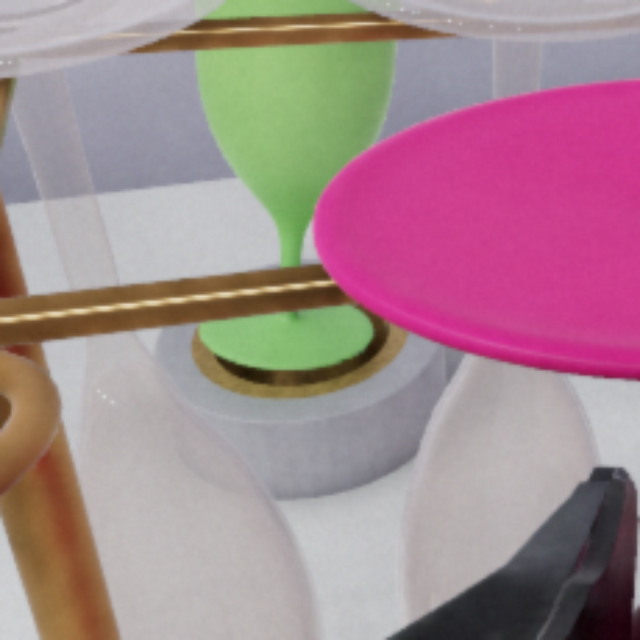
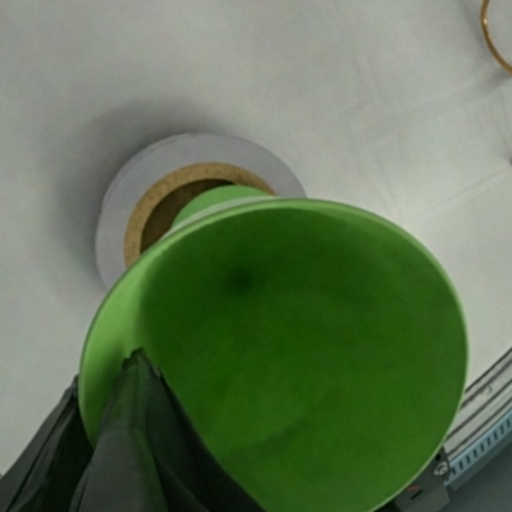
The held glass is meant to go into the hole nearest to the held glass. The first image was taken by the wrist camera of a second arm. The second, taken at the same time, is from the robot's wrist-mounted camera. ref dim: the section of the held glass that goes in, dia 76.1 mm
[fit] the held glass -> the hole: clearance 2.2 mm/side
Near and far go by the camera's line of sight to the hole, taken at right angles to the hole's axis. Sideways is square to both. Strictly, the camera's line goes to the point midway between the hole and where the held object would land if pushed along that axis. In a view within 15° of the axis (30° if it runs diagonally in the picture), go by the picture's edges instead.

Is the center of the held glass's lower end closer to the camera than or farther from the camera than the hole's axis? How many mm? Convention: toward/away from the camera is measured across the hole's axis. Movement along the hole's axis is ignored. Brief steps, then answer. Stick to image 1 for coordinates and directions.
Image 1: leading end at (288, 331), hole at (302, 332)
Image 2: leading end at (234, 253), hole at (210, 248)
Let g be the gap along the axis, d the offset away from image 1's camera, and s the offset to the right in image 1
s ≈ -6.2 mm
In image 1 it looks 1.6 mm out along the axis: 0.81 g + 0.58 d = 1.6
In image 2 it looks 8.4 mm across the axis (right is positive): -0.98 d + 0.2 s = 8.4
Solving: g = 9.0 mm, d = -9.8 mm
=> 9.8 mm closer
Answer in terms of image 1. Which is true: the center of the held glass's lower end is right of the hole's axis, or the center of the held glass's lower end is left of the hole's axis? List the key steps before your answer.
Leading end at (288, 331), hole at (302, 332)
Gap along the axis ≈ 9.1 mm
Pushed straight in, it lands at (290, 347)
Its miss has a component of 14.0 px left
Scale that way ≈ 2.25 px/mm
Offset = 14.0 / 2.25 = 6.2 mm
=> left
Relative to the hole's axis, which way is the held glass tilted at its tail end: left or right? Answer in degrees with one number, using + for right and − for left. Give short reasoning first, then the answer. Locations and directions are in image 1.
Leading end at (288, 331)
50 mm back along its center line: (291, 232)
If it were straight, that would be at (274, 240)
The difference has a component of 18.6 px right
At about 2.39 px/mm, that's 18.6 / 2.39 = 7.8 mm
Its tail end leans asin(7.8 / 50) = 9° that way, so its leading end points left
=> +9
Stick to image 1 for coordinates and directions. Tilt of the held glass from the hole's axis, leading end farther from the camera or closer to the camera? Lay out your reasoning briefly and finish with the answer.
If it were straight, the held glass would be seen about 54° from end-on
It's seen about 62° from end-on
Its tail end leans 62 - 54 = 8° farther from the camera, so its leading end points closer to the camera
=> closer
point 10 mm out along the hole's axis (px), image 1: (300, 315)
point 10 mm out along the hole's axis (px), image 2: (214, 253)
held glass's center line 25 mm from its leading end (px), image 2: (237, 263)
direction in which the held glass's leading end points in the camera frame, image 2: [-0.04, 0.01, 1.00]
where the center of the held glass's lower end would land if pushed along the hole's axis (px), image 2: (230, 249)
